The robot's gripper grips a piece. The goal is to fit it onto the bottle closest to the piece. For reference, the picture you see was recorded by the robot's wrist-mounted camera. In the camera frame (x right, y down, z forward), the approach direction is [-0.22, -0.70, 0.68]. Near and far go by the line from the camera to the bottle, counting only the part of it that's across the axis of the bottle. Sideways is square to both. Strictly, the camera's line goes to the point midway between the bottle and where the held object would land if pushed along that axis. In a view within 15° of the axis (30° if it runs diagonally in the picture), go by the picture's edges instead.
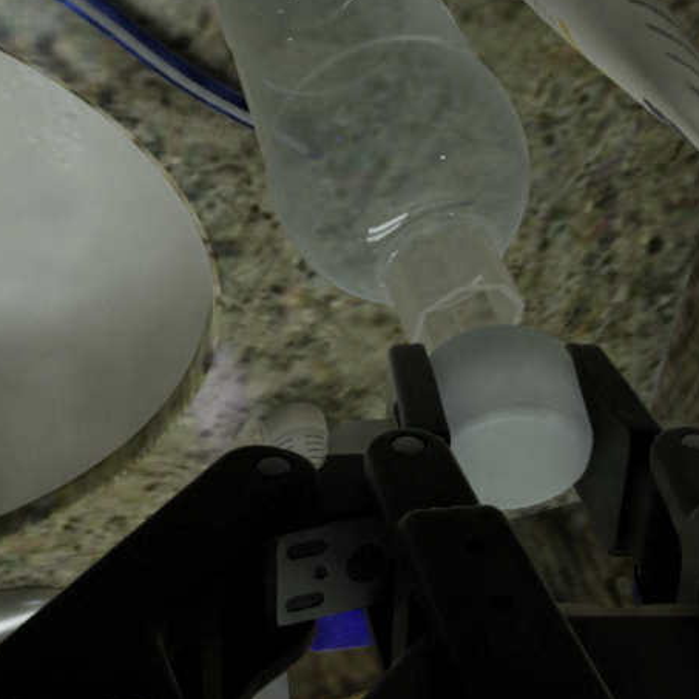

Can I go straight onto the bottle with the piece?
No. Tilt the piece's rear end 9 degrees to the right and 10 degrees away from the viewer, pivoting on its leading end. Then push it straight on.

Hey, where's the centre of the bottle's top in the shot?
(467, 325)

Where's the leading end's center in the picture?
(494, 381)

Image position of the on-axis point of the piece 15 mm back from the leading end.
(507, 445)

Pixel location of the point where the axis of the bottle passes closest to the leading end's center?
(493, 383)

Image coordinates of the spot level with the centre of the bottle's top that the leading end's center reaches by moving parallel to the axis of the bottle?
(469, 324)

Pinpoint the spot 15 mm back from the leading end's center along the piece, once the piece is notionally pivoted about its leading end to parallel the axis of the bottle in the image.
(524, 448)
